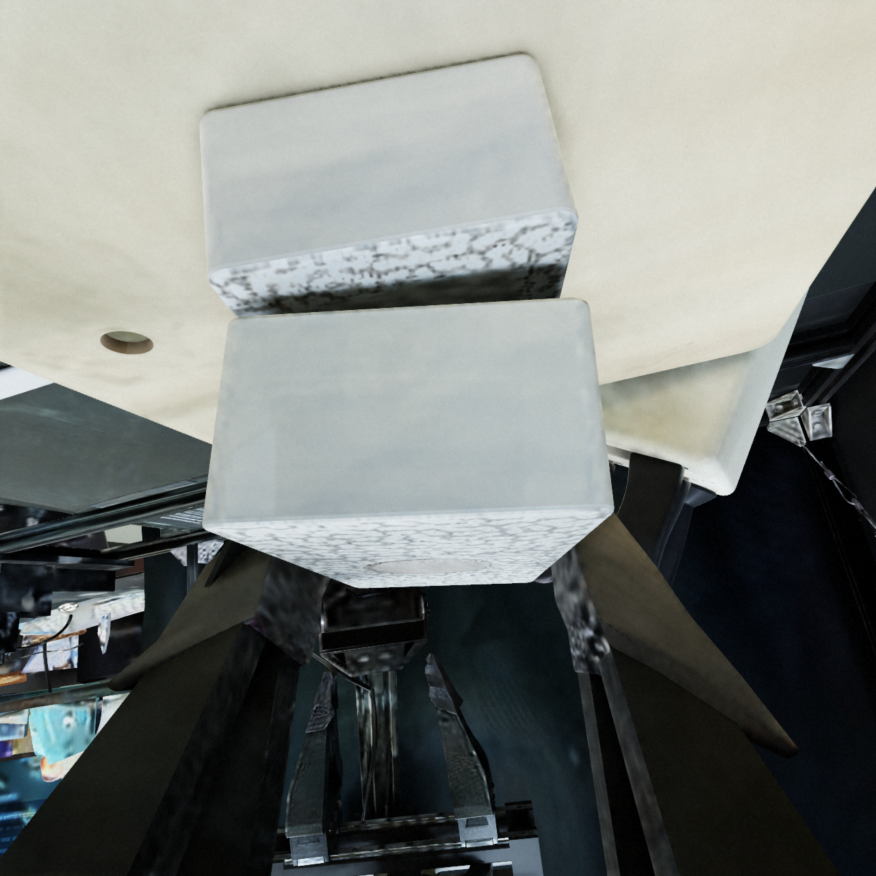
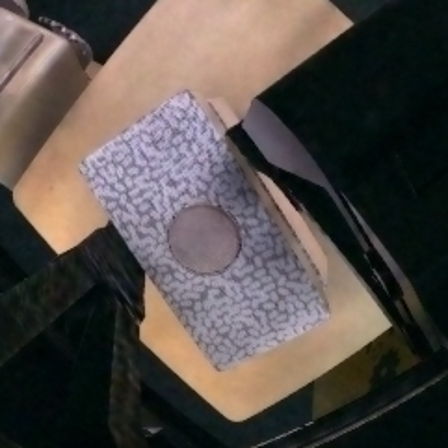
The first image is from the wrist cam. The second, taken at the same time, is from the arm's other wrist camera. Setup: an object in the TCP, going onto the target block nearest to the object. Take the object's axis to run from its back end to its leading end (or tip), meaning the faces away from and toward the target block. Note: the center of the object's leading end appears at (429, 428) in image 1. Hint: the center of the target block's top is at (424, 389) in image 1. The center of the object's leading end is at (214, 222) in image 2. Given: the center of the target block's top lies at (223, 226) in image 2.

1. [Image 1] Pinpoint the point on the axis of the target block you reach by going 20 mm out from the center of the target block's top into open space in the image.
(442, 517)
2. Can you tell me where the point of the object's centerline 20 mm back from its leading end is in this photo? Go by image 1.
(432, 559)
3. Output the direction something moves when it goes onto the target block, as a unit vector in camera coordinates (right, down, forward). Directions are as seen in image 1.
[-0.14, -0.94, 0.31]
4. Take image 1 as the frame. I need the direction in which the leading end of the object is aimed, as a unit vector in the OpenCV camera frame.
[-0.03, -0.94, 0.33]
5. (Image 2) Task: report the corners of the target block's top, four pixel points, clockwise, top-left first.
(116, 161), (207, 94), (332, 289), (234, 336)
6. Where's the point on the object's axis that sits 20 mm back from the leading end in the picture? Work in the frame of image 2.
(205, 244)
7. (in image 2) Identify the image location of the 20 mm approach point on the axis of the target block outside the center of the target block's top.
(207, 249)
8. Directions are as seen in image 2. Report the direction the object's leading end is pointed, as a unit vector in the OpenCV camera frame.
[0.19, -0.15, 0.97]
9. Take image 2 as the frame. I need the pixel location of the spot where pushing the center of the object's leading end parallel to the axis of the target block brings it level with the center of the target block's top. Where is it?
(218, 217)
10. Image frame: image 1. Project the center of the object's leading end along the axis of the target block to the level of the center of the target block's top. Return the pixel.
(424, 396)
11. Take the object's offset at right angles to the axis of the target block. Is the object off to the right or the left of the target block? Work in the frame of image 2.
It's off to the left.
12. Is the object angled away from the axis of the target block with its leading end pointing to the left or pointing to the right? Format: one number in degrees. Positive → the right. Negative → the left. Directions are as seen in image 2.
-6
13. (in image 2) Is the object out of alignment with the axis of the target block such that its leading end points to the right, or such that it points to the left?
Left
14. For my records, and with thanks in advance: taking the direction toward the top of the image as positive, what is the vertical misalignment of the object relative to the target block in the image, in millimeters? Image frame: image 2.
+3 mm
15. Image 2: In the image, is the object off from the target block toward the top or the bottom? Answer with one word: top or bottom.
top
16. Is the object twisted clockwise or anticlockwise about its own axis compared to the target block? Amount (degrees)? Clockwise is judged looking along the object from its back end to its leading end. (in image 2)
Clockwise, 1°
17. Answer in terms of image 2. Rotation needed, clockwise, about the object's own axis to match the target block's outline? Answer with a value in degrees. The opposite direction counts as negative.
-1
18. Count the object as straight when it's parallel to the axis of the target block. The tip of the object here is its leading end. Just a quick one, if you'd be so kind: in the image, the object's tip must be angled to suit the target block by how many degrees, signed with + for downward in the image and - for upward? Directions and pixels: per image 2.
-2°
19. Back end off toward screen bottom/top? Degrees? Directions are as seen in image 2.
Toward screen top, 2°
